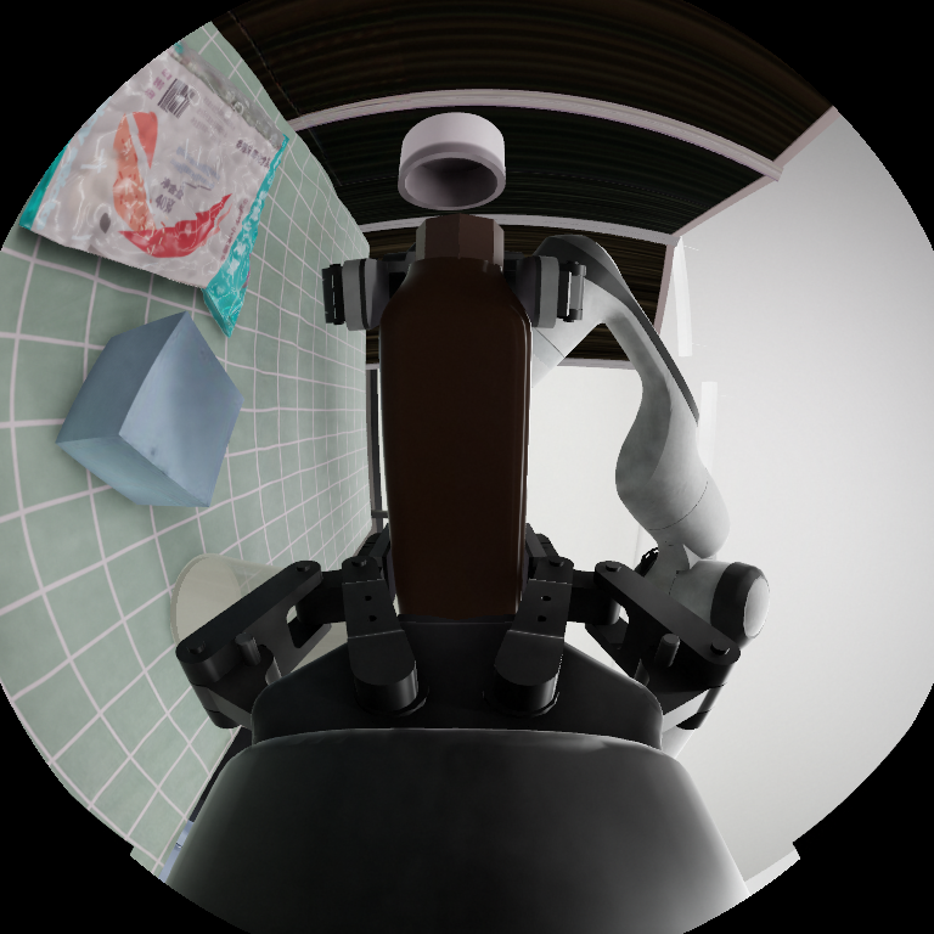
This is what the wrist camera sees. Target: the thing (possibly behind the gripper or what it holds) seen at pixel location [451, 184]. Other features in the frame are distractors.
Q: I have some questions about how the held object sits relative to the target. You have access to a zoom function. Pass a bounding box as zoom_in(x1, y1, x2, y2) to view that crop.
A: zoom_in(230, 130, 680, 580)
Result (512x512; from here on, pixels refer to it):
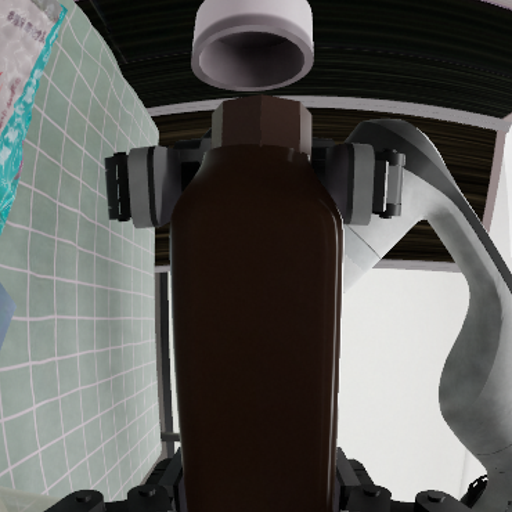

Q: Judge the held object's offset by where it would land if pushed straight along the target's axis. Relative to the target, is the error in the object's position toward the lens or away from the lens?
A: Away from the lens

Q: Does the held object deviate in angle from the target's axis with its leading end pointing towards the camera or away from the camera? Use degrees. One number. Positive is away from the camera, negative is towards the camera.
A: -7

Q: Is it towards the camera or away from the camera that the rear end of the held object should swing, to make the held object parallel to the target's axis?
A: Towards

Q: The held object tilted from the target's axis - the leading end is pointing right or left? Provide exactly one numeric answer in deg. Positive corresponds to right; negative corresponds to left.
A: 1

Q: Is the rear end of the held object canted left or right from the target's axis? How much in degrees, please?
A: 1° left

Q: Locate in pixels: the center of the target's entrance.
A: (251, 61)

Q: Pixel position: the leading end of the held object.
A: (261, 112)

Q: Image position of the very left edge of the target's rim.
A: (198, 64)

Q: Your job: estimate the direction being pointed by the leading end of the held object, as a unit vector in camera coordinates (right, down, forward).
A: [0.01, -0.95, -0.30]

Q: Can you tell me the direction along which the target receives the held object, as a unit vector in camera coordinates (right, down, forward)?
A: [-0.01, -0.98, -0.18]

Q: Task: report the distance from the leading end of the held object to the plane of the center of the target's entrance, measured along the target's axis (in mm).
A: 15.6

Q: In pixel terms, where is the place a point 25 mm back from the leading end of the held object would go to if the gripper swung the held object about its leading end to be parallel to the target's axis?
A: (262, 185)

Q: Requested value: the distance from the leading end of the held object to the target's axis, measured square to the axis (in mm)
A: 7.8
